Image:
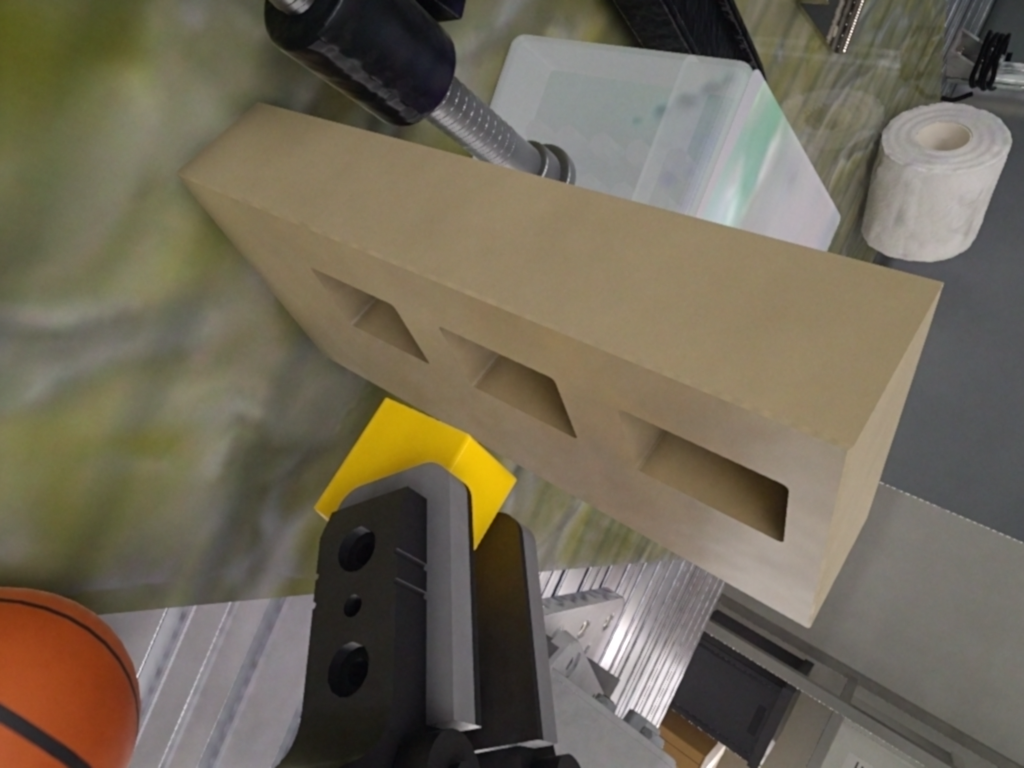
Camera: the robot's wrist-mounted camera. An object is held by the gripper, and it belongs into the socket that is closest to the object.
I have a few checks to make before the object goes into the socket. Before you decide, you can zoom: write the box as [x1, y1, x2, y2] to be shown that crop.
[330, 310, 620, 600]
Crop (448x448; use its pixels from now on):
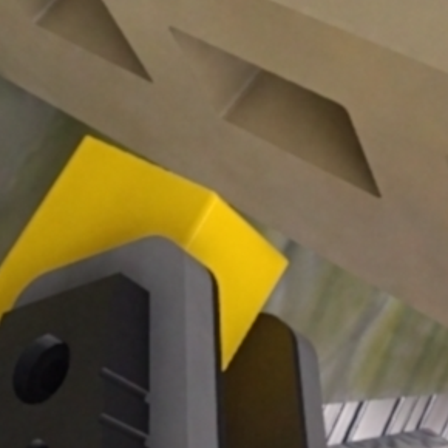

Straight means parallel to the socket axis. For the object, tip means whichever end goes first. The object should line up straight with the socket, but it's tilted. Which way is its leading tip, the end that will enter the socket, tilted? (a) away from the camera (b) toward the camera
b

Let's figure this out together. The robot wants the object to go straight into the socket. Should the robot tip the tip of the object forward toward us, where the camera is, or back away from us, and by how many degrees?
Back away from us, 4 degrees.

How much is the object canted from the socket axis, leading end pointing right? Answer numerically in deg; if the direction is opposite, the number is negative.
-6

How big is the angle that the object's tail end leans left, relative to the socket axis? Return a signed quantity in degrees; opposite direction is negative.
-6

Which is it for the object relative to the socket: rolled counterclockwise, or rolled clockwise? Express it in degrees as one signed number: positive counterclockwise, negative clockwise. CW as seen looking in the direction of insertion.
10
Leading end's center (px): (186, 197)
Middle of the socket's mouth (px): (275, 112)
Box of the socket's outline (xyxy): [165, 23, 383, 200]
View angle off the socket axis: 71°
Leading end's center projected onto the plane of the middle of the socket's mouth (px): (263, 101)
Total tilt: 7°
